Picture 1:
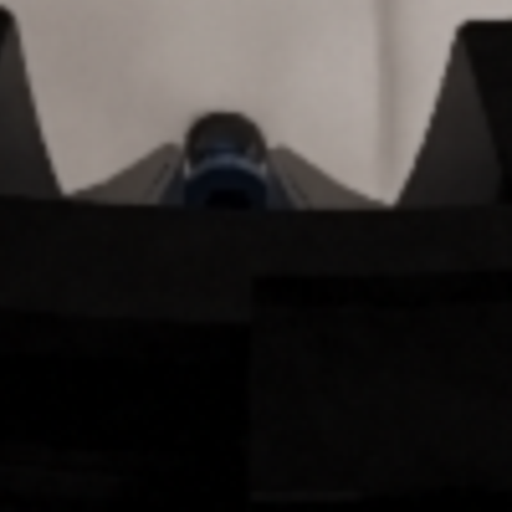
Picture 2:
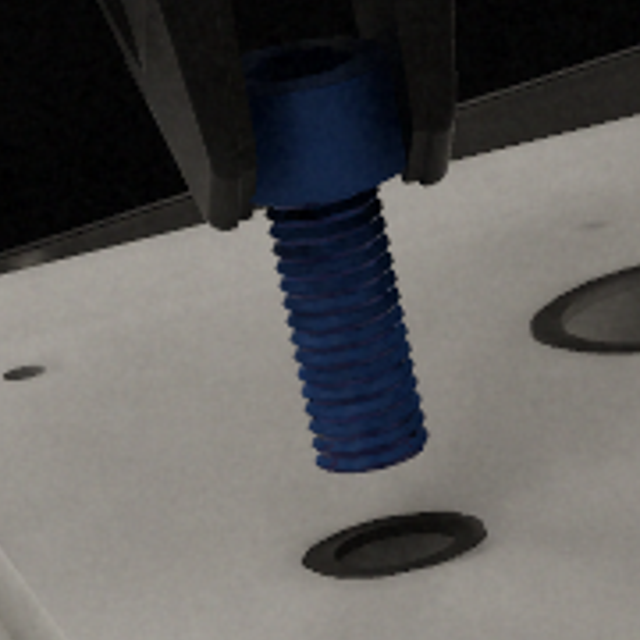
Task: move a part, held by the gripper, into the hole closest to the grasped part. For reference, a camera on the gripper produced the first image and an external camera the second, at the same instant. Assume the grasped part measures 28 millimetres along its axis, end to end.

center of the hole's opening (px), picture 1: [225, 149]
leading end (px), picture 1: [226, 168]
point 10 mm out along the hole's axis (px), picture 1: [225, 162]
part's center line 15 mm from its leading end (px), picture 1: [224, 188]
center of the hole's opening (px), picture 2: [395, 544]
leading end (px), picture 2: [372, 454]
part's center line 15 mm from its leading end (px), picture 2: [338, 251]
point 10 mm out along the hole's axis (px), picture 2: [369, 410]
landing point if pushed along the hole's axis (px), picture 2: [388, 538]
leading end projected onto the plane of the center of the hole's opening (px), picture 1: [225, 160]
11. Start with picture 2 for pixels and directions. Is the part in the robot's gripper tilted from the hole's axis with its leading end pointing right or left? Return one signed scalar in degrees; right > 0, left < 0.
-1
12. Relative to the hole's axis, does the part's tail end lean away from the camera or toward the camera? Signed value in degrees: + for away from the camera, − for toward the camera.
-1
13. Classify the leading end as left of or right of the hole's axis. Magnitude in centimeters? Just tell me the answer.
0.0 cm
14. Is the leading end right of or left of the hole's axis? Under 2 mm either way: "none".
none
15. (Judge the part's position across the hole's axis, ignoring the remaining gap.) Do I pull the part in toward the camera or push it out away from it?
Pull it in toward the camera, 2 mm.
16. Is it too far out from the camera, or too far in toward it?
Too far out from the camera, 2 mm.
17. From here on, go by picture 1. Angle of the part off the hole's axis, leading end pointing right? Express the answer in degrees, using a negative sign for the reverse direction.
1
